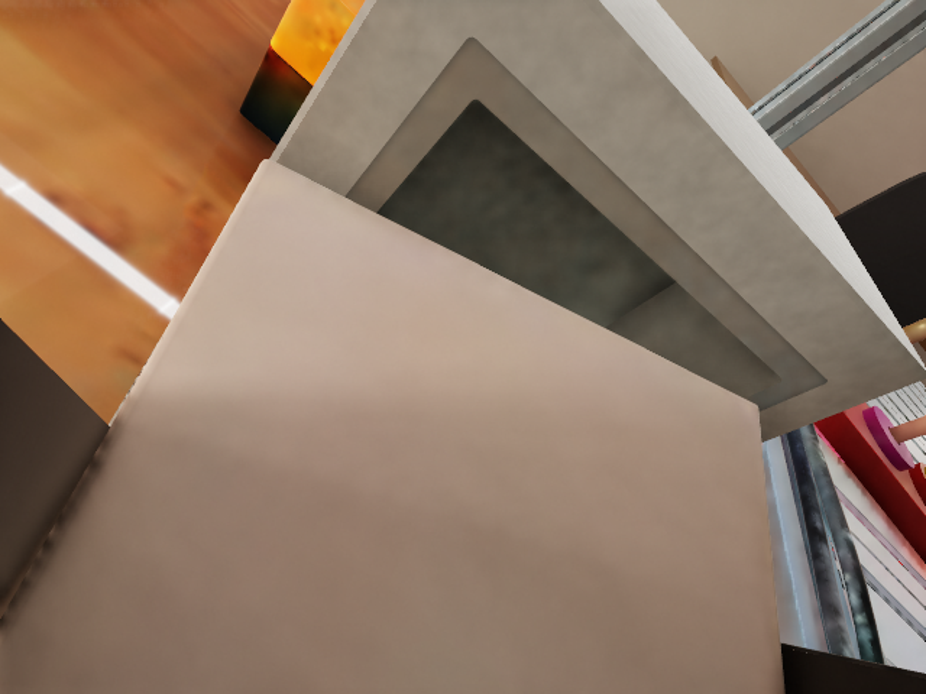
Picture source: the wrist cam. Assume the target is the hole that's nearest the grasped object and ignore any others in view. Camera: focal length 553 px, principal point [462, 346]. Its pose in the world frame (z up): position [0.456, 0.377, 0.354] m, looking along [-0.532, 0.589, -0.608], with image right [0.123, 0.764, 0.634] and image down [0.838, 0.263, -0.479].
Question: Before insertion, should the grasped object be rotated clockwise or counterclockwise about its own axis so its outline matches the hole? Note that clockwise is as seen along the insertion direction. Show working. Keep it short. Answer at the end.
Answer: Across its leading end, its midline runs from [224, 312] to [592, 461]
Matched to the hole, that would run from [232, 295] to [571, 467]
So it's rolled about 10° counterclockwise
So: clockwise
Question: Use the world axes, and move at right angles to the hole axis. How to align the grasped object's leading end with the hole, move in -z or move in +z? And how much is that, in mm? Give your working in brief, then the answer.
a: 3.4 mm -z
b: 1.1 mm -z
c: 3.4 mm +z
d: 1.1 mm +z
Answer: Move right ≈ 8.8 mm, along [0.28, 0.79, 0.54]
Move away from the camera ≈ 4.3 mm, along [0.18, 0.51, -0.84]
z: 8.8 × 0.54 + 4.3 × -0.84 = 1.1 mm
So: d
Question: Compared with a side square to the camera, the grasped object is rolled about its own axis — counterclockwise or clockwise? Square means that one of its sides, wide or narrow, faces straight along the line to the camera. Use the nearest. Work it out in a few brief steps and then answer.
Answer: Across its leading end, its midline runs from [224, 312] to [592, 461]
Square to the camera, that would run from [228, 345] to [626, 444]
So it's rolled about 19° clockwise
So: clockwise
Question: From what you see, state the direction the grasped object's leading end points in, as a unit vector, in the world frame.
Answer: [-0.95, 0.23, 0.21]
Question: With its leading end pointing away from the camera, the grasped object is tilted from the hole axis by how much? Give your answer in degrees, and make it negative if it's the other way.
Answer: -13
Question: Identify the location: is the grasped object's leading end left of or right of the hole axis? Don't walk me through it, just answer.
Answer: left
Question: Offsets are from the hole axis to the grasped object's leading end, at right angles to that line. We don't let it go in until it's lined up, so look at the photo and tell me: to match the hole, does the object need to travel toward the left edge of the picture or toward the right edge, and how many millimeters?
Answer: Toward the right edge, 8.8 mm
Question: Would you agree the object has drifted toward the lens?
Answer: Yes
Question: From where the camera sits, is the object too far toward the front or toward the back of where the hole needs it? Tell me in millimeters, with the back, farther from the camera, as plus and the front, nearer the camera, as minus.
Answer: -4.3 mm
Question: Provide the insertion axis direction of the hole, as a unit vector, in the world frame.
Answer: [-0.94, 0.33, 0.00]
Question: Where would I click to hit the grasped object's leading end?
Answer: [429, 395]
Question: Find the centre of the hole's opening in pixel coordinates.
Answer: [493, 372]
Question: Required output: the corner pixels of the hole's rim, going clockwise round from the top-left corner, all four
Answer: [475, 96], [784, 380], [501, 507], [246, 364]
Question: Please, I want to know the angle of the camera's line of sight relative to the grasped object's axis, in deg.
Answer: 65
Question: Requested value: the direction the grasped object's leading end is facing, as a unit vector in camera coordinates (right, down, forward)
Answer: [0.19, -0.84, 0.51]
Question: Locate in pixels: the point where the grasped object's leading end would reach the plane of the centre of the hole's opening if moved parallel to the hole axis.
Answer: [441, 344]
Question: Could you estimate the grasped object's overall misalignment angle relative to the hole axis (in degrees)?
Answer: 13
